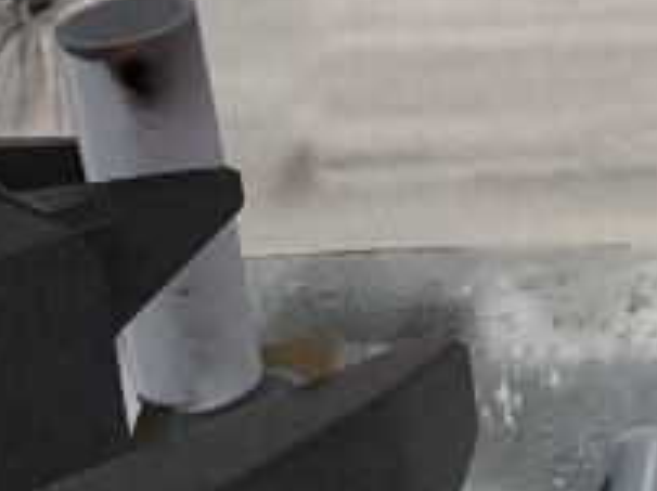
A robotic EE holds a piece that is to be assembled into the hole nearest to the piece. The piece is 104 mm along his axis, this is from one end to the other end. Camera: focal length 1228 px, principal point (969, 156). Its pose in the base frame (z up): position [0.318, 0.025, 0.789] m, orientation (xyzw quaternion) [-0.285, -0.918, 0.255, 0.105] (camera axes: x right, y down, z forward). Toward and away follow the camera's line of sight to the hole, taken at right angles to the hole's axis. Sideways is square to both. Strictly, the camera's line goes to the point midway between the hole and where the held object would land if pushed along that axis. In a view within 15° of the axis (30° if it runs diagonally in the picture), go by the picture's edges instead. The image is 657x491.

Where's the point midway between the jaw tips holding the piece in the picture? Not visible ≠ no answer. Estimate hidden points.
(188, 172)
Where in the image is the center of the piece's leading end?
(200, 381)
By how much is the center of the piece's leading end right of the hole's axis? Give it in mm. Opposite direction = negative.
-6.5
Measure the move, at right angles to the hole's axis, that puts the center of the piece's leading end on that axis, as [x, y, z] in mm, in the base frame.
[-6.7, 14.3, 5.3]
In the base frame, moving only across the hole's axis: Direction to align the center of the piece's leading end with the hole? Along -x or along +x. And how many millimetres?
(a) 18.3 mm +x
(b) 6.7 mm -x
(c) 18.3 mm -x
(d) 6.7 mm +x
b
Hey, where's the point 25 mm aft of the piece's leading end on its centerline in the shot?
(183, 300)
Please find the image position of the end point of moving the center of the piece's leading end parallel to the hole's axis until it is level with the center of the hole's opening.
(200, 385)
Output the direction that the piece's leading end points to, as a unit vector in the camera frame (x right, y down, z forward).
[-0.07, 0.92, 0.38]
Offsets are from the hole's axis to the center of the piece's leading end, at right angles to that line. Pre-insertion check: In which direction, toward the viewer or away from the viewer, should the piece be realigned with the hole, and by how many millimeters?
Toward the viewer, 15.3 mm
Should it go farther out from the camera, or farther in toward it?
Farther in toward the camera, 15.3 mm.
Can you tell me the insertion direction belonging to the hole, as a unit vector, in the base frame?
[0.36, 0.47, -0.81]
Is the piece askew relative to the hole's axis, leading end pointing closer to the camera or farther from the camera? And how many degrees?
1° farther
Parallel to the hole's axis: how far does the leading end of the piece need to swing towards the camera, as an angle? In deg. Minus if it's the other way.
1
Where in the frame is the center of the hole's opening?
(234, 407)
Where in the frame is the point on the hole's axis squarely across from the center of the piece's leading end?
(234, 403)
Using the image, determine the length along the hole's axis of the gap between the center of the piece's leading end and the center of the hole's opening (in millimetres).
1.2
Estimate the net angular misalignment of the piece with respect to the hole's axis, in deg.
1
